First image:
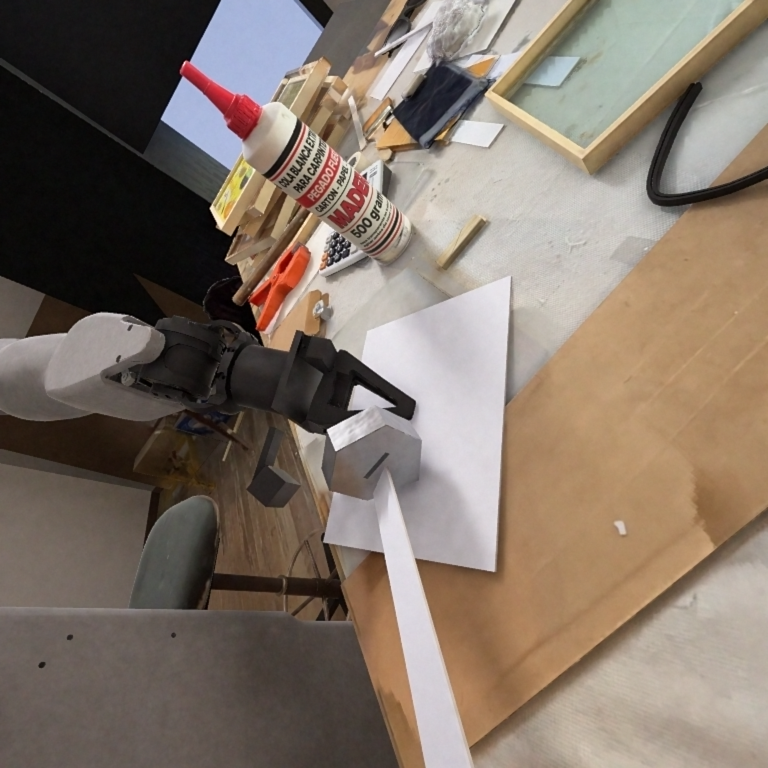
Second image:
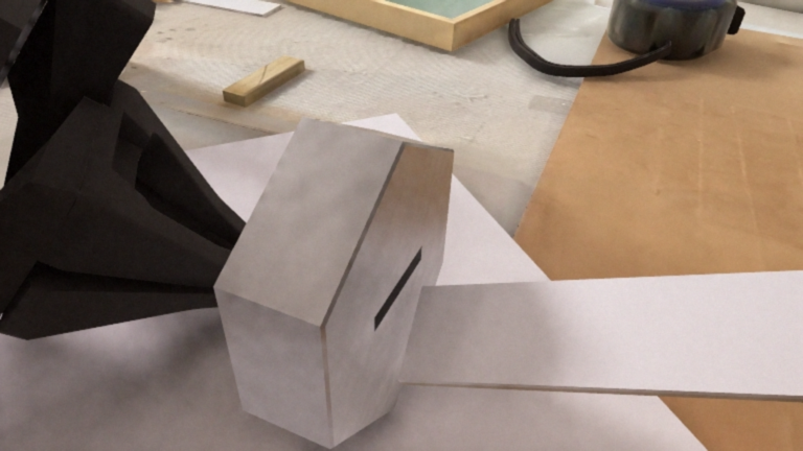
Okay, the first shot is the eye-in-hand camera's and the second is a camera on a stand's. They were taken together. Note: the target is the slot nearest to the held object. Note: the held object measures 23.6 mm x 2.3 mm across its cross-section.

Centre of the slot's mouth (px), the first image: (376, 465)
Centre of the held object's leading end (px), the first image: (380, 480)
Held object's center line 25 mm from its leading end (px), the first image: (385, 500)
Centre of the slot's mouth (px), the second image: (399, 286)
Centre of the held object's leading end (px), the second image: (412, 333)
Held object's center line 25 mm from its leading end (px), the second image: (524, 332)
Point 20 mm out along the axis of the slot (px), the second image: (484, 314)
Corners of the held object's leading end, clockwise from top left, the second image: (421, 286), (425, 291), (402, 384), (397, 379)
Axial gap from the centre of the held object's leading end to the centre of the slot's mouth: 6.1 mm
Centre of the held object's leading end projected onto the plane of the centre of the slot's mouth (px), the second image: (387, 324)
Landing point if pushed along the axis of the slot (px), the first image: (377, 473)
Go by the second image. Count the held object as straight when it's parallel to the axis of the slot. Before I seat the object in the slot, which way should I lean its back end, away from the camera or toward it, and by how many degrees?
Away from the camera, by 13 degrees.
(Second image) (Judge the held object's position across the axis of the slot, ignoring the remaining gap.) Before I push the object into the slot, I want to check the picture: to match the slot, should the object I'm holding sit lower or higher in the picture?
higher
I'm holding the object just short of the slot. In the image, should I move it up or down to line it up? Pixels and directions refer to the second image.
up
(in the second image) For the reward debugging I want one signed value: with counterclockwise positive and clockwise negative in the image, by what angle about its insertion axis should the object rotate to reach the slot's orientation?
-15°
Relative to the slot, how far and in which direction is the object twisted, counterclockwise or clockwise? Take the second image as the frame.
It's twisted 15° counterclockwise.
